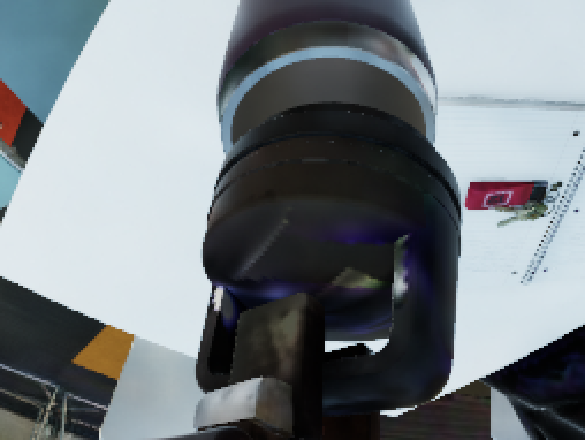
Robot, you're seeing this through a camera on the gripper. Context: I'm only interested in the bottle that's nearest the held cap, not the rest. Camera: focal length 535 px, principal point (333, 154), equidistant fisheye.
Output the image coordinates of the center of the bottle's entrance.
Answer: (328, 140)

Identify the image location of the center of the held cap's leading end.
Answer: (340, 186)

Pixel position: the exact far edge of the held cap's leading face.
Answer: (343, 249)

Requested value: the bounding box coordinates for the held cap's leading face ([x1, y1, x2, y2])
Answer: [237, 102, 447, 249]

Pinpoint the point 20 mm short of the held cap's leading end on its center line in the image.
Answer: (333, 234)

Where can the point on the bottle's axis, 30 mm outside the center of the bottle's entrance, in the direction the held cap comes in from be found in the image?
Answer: (330, 202)

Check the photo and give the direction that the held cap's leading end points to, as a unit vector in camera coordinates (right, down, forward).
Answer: [0.11, -0.69, 0.72]

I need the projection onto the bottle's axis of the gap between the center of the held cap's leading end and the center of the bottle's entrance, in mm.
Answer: 22.6 mm

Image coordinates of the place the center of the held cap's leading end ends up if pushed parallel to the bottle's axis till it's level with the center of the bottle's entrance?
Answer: (338, 141)

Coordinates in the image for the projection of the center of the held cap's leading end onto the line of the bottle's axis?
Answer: (330, 185)

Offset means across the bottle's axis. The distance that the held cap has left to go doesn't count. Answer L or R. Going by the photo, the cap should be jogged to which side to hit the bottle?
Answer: L

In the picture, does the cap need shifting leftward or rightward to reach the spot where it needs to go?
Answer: It needs shifting leftward.

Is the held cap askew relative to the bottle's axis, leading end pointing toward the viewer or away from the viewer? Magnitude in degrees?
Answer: toward, 1.5°

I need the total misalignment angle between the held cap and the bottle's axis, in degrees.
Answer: 8.3°

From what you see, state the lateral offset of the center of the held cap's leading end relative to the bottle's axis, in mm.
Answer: 3.4 mm
